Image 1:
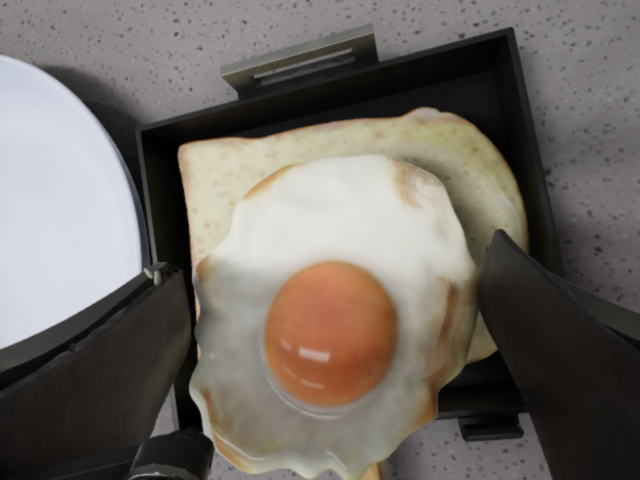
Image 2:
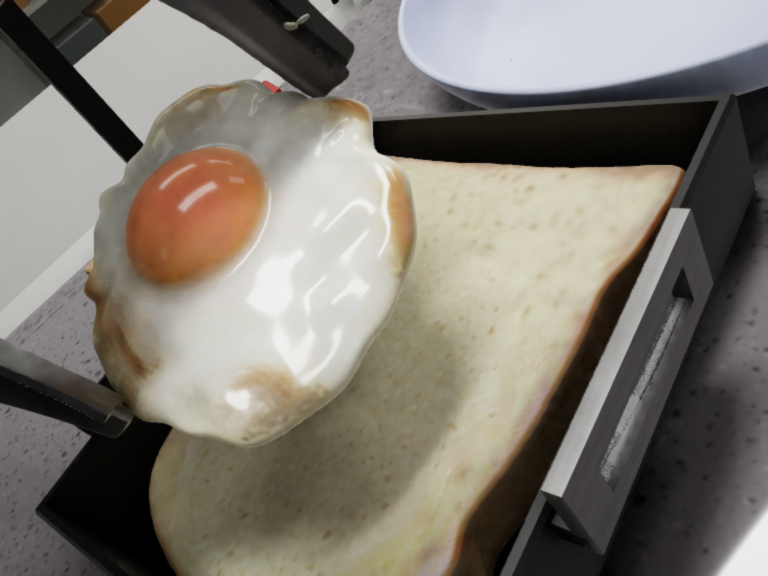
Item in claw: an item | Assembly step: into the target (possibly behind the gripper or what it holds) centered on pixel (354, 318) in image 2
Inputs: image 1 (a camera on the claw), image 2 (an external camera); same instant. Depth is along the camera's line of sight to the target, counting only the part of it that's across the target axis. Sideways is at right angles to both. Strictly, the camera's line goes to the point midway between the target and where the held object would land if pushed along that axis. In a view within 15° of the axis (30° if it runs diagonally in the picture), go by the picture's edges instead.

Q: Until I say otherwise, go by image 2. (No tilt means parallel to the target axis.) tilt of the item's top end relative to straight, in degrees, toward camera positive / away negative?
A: +14°

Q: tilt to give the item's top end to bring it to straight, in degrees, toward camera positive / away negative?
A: -14°

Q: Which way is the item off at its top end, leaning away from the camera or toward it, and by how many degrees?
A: Toward the camera, 14°

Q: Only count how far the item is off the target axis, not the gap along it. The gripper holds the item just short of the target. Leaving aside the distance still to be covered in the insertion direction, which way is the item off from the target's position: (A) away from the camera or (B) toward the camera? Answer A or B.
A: A

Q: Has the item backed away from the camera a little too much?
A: Yes

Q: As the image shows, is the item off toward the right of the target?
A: No

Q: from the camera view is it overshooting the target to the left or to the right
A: to the left

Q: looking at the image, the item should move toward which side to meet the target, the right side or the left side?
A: the right side
